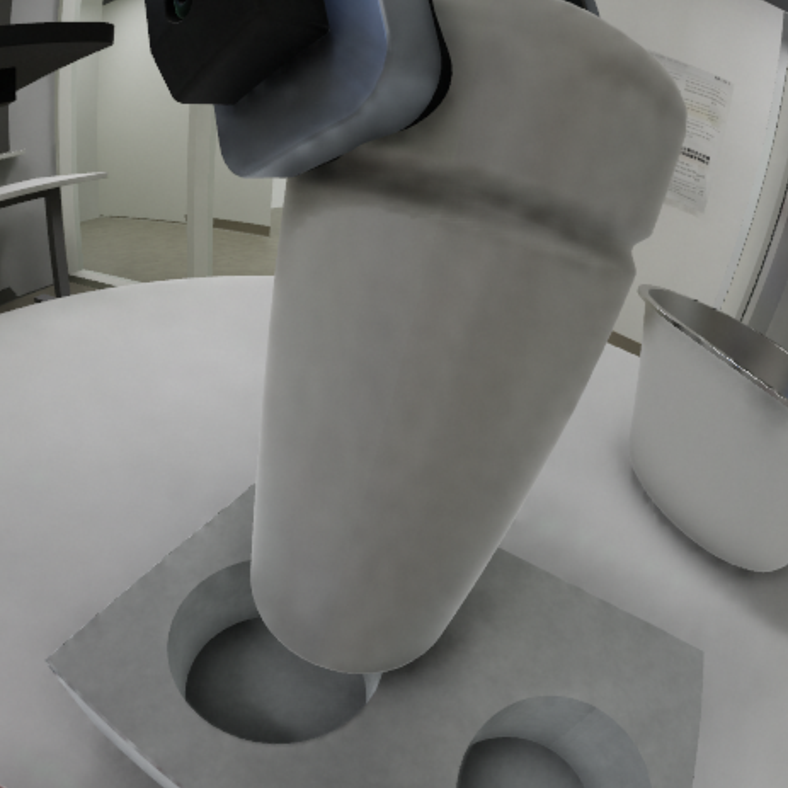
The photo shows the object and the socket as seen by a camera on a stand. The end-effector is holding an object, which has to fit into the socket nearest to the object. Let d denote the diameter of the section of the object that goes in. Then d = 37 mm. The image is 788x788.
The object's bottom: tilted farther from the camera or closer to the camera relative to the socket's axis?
Farther
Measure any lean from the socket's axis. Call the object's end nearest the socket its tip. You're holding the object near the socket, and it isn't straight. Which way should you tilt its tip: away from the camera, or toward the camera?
toward
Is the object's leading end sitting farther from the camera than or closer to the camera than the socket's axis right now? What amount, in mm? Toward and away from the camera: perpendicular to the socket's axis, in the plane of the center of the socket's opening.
Farther, 12 mm
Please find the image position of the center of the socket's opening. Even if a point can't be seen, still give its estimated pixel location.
[276, 640]
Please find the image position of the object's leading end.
[351, 588]
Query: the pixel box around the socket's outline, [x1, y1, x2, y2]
[167, 557, 384, 744]
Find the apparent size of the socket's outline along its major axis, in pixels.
218 px
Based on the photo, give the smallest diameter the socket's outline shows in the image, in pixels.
186 px
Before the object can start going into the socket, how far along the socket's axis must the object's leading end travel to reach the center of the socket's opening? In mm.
2 mm
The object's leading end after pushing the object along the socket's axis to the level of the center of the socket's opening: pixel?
[349, 593]
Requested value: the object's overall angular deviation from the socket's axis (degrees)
4°
